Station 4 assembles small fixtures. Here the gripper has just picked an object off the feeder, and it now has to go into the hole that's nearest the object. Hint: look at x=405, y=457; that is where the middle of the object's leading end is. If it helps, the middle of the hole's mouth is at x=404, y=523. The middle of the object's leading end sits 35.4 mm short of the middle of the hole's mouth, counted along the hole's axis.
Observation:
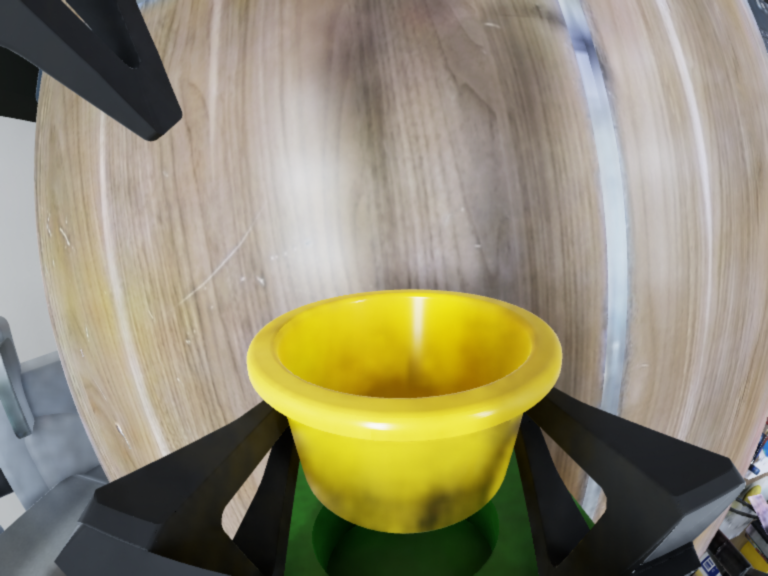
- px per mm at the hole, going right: 2.6
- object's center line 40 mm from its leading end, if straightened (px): x=393, y=348

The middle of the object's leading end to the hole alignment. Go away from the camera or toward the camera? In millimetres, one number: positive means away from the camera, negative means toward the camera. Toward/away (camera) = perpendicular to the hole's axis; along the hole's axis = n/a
0.8
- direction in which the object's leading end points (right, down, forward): [0.04, 0.97, 0.25]

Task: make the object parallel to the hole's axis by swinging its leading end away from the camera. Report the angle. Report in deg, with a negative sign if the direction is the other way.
-5

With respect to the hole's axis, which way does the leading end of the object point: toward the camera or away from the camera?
away
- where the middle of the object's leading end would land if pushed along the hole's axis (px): x=412, y=524
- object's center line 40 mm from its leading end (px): x=404, y=352
